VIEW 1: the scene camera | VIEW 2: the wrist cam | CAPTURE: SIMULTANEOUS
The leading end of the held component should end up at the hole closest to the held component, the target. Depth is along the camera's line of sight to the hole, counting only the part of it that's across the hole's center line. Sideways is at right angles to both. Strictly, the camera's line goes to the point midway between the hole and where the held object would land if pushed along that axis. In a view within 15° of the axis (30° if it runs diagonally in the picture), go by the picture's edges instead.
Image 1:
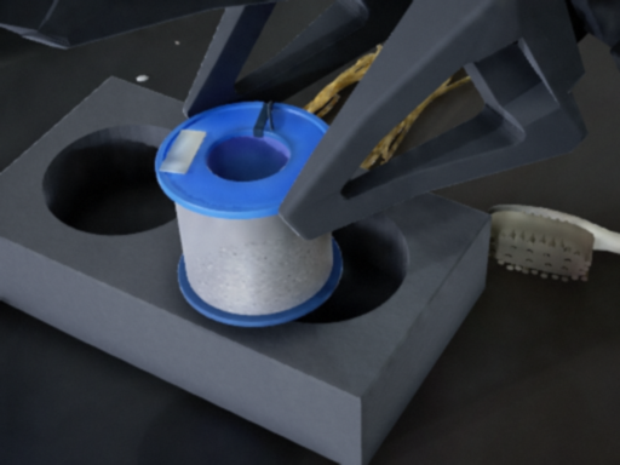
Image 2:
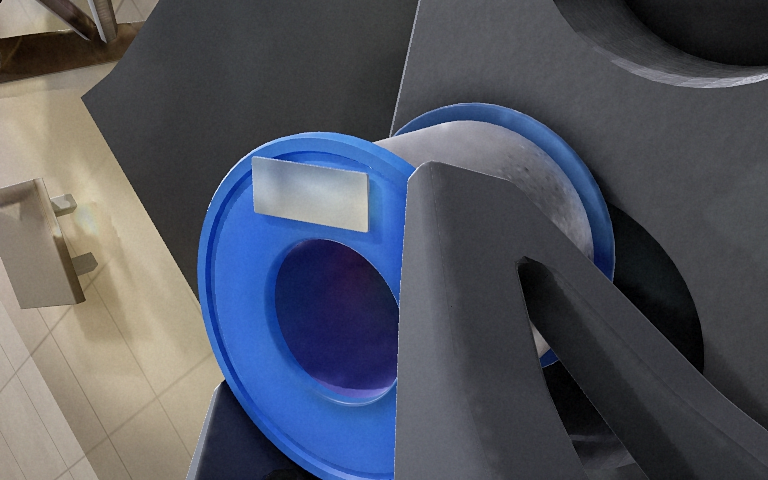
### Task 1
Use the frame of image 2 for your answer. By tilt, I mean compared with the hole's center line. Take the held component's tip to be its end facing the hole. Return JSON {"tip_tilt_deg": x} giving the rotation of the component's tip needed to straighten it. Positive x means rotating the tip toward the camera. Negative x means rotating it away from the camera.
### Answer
{"tip_tilt_deg": 4}
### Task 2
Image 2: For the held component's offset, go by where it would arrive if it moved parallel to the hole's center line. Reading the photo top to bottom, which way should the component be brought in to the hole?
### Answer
Toward the bottom
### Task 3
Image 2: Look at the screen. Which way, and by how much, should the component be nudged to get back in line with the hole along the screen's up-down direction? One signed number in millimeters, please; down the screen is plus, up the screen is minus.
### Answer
+18.7 mm
